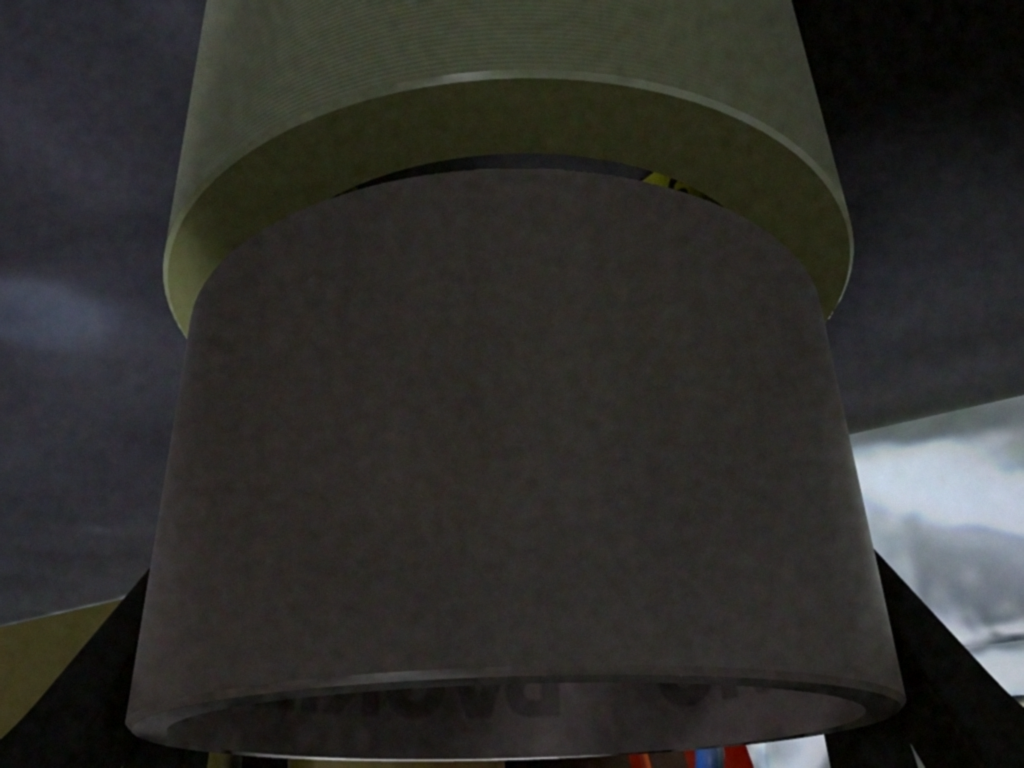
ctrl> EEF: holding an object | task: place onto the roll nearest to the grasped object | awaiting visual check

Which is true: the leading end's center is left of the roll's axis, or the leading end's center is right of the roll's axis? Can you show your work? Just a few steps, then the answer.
Leading end at x=507, y=366, roll at x=511, y=325
Gap along the axis ≈ 10.8 mm
Pushed straight on, it lands at x=504, y=301
Its miss has a component of 5.8 px left
Scale that way ≈ 6.69 px/mm
Offset = 5.8 / 6.69 = 0.9 mm
=> left
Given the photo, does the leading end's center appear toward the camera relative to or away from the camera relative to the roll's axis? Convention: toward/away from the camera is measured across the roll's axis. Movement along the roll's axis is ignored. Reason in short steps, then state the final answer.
Leading end at x=507, y=366, roll at x=511, y=325
Gap along the axis ≈ 10.8 mm
Pushed straight on, it lands at x=504, y=301
Its miss has a component of 23.7 px toward the camera
Scale that way ≈ 3.51 px/mm
Offset = 23.7 / 3.51 = 6.8 mm
=> toward
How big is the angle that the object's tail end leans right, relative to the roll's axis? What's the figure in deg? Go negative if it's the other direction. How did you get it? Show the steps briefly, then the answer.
Leading end at x=507, y=366
30 mm back along its center line: x=513, y=578
If it were straight, that would be at x=516, y=578
The difference has a component of 3.6 px left
At about 8.0 px/mm, that's 3.6 / 8.0 = 0.4 mm
Its tail end leans asin(0.4 / 30) = 1° that way, so its leading end points right
=> -1
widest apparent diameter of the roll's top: 693 px
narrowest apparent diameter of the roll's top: 374 px
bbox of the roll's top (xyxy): [163, 77, 856, 452]
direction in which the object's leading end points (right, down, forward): [-0.03, -0.89, 0.45]
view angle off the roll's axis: 59°
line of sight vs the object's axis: 62°
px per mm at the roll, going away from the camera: 3.4
